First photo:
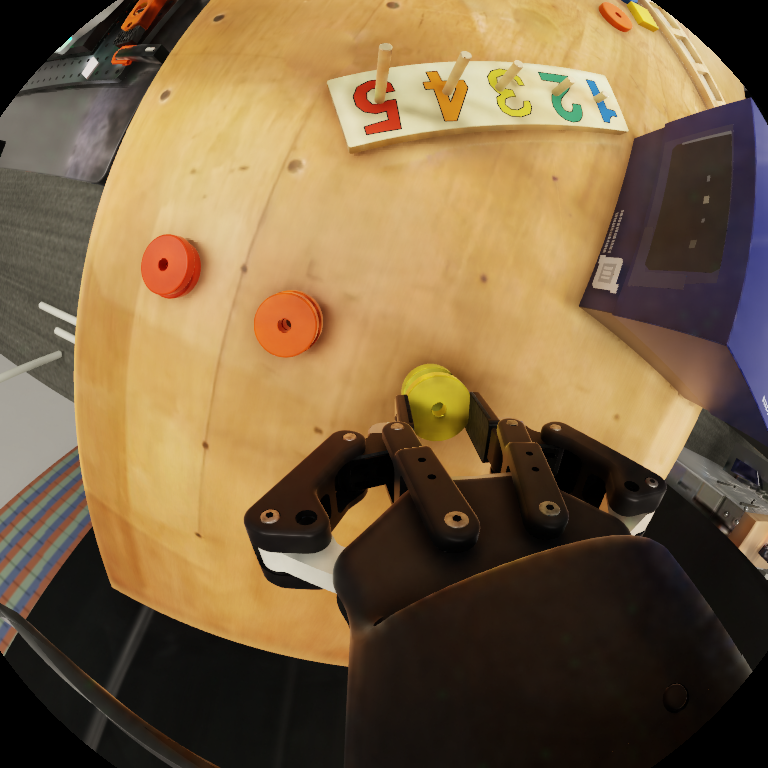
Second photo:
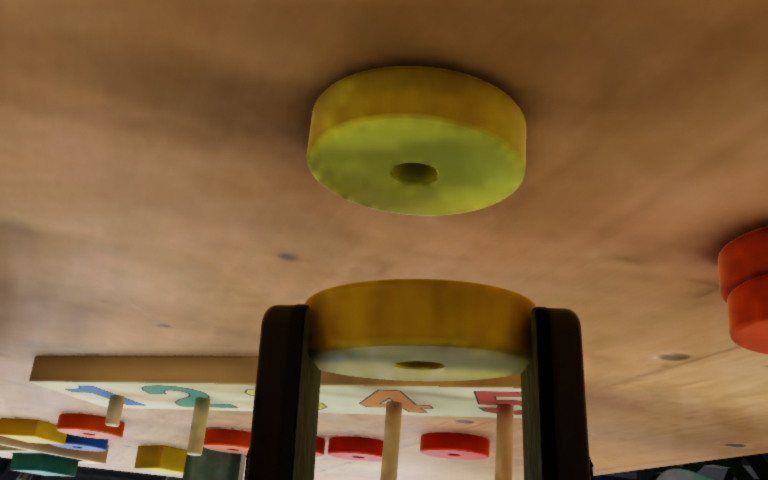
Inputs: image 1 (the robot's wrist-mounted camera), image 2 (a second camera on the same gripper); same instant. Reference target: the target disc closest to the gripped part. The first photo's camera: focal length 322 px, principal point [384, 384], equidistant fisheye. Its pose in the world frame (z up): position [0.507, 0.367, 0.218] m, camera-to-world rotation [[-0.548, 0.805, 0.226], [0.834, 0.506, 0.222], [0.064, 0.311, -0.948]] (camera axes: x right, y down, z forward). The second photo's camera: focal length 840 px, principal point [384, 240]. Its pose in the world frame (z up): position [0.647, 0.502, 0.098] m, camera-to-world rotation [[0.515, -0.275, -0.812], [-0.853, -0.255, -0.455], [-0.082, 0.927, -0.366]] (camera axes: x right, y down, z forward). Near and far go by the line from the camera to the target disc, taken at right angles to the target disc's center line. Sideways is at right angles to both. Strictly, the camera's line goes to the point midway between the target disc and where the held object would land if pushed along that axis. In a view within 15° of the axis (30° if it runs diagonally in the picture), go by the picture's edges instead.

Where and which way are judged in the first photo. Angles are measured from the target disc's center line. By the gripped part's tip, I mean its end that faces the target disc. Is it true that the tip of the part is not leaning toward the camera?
Yes
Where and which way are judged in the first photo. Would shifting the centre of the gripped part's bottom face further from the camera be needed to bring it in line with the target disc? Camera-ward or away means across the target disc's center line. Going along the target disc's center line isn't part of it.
yes
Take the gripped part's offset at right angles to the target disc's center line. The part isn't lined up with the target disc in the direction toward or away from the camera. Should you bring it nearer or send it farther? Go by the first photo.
Farther
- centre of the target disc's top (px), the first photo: [431, 395]
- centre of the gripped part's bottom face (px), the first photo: [436, 404]
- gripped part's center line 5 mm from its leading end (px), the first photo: [437, 407]
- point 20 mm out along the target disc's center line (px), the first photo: [439, 407]
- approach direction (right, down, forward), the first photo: [-0.06, -0.31, 0.95]
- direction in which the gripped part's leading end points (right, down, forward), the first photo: [-0.01, -0.24, 0.97]
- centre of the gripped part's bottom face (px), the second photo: [420, 306]
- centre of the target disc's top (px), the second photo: [414, 174]
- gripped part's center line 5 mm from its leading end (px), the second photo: [419, 338]
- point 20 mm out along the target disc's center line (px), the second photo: [405, 290]
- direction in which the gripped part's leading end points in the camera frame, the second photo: [0.03, -0.95, 0.30]
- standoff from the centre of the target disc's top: 21.7 mm
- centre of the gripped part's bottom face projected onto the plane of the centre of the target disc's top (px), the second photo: [428, 182]
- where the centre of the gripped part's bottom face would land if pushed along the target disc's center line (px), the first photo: [428, 391]
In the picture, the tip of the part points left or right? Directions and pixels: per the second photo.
left
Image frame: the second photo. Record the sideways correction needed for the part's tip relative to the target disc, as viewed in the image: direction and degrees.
Right, 3°
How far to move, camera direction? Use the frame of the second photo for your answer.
2.8 mm toward the camera.
